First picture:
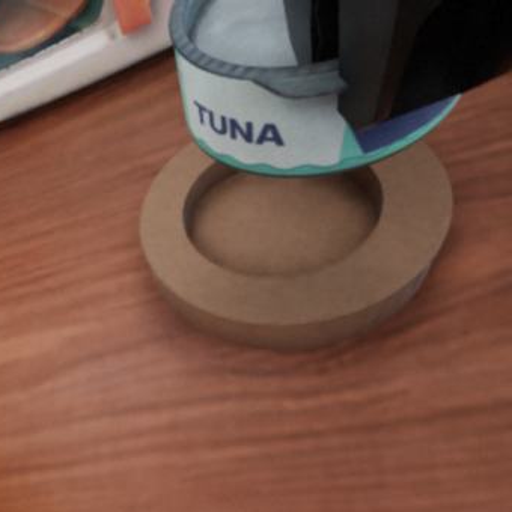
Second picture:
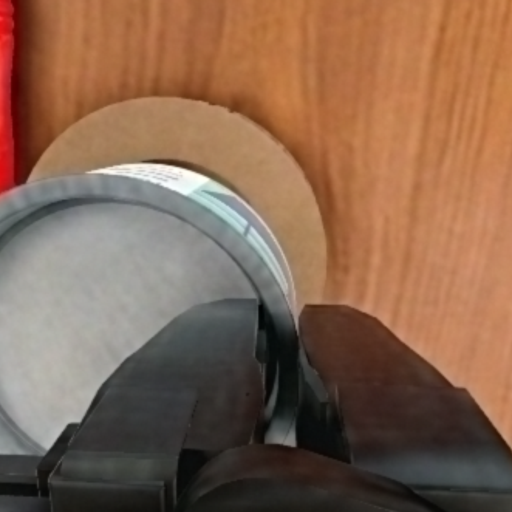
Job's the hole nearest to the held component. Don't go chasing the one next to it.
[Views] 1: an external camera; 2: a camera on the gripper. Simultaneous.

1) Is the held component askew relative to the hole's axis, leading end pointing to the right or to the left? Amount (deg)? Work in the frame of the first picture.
0.2° left
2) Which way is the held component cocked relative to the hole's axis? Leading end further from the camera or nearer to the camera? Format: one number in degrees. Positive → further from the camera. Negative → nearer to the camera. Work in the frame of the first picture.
0.0
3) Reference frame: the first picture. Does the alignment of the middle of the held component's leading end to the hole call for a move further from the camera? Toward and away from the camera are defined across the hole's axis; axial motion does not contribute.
yes
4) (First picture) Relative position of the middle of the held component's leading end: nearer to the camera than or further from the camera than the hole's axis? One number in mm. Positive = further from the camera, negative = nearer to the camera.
-7.0
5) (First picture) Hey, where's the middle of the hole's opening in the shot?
(273, 202)
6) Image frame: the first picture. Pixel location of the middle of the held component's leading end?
(309, 90)
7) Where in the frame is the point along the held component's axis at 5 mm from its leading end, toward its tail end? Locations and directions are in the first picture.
(310, 75)
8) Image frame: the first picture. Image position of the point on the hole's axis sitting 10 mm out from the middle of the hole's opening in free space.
(273, 185)
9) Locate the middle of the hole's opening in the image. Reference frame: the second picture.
(167, 262)
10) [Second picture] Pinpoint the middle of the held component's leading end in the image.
(152, 307)
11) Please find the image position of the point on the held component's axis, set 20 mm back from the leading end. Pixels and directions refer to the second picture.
(126, 343)
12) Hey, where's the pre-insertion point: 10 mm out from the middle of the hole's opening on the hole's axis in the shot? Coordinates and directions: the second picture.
(160, 271)
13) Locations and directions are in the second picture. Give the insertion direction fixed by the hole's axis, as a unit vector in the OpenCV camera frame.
[0.07, -0.28, 0.96]
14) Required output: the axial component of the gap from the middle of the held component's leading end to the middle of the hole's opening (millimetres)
56.5
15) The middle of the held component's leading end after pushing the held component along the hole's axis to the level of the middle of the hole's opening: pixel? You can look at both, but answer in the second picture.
(196, 248)
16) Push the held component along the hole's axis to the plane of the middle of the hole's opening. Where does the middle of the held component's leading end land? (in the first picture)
(299, 215)
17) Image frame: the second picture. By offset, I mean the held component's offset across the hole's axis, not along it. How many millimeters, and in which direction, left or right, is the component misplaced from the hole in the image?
10.0 mm, right
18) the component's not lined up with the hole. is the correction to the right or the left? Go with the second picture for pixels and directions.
to the left
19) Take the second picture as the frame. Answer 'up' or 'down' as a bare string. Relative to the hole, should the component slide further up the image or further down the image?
down
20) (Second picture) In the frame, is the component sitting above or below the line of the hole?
Above
